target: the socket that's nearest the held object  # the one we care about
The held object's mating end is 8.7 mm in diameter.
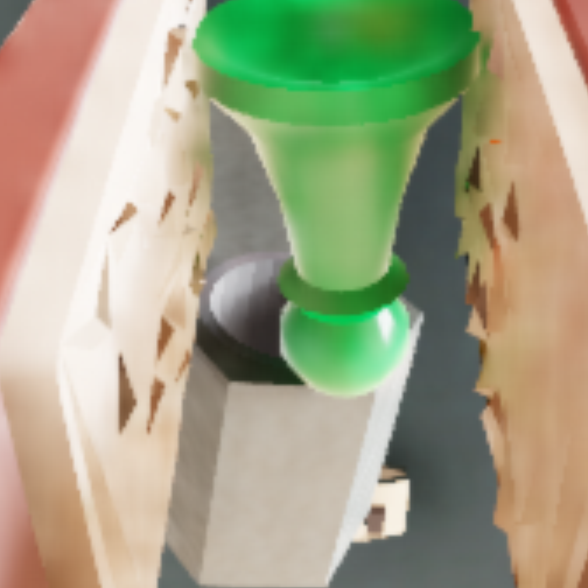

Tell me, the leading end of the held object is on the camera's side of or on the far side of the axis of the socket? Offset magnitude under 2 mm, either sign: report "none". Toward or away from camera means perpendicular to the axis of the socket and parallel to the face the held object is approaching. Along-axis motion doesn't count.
camera's side

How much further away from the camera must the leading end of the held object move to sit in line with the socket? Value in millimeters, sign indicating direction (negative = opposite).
7.0

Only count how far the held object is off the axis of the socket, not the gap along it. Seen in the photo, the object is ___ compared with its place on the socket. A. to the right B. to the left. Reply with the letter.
A

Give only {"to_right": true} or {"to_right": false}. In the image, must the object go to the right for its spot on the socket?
{"to_right": false}

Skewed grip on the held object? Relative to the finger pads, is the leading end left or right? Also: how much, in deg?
right, 2 degrees

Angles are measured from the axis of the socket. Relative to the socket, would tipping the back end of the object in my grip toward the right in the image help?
Yes

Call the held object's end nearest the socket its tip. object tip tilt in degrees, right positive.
11

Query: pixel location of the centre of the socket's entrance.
[291, 307]

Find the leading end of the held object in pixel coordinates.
[345, 378]

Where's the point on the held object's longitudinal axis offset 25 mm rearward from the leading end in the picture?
[336, 49]

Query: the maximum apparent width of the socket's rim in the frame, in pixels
162 px

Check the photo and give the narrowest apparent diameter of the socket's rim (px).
98 px

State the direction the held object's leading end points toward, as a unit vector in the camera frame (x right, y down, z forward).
[0.03, 0.92, 0.39]

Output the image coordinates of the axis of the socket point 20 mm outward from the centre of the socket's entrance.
[334, 69]

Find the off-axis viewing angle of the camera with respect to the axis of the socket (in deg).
52 degrees

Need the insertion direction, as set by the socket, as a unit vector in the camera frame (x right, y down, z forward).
[-0.16, 0.90, 0.40]

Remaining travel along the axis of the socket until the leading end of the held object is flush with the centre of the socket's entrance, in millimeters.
0.1 mm

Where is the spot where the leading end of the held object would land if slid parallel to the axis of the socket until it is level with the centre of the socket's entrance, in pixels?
[345, 379]

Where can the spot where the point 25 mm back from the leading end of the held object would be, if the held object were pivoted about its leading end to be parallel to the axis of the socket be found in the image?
[417, 57]
